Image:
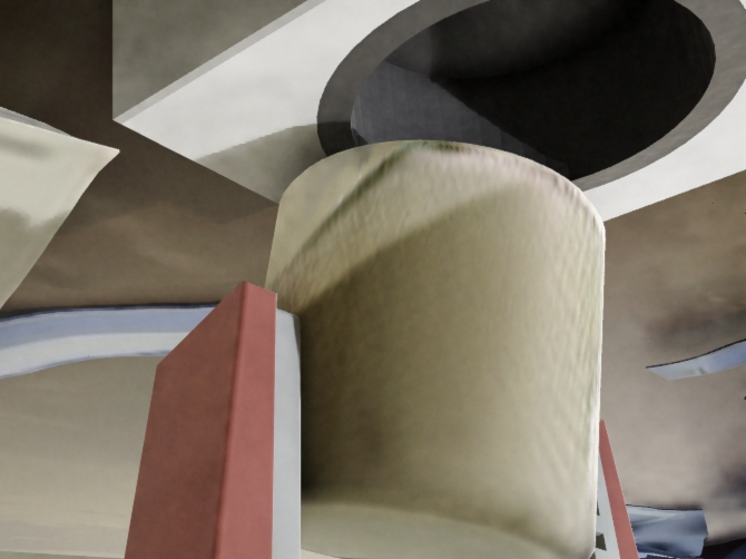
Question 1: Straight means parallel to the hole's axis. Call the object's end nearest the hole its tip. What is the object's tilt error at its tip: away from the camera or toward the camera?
The tip is off by 4° away from the camera.
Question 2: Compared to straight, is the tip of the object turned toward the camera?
No
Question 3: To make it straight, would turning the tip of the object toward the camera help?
Yes
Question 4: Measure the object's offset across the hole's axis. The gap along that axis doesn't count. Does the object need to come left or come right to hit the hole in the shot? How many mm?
Right, 12 mm
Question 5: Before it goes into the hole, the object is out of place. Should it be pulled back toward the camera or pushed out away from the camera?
Pulled back
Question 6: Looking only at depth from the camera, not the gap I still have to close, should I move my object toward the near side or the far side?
Toward the near side.
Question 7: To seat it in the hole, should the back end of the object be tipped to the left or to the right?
right
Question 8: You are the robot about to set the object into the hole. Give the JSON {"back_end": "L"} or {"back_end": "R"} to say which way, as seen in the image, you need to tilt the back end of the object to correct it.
{"back_end": "R"}
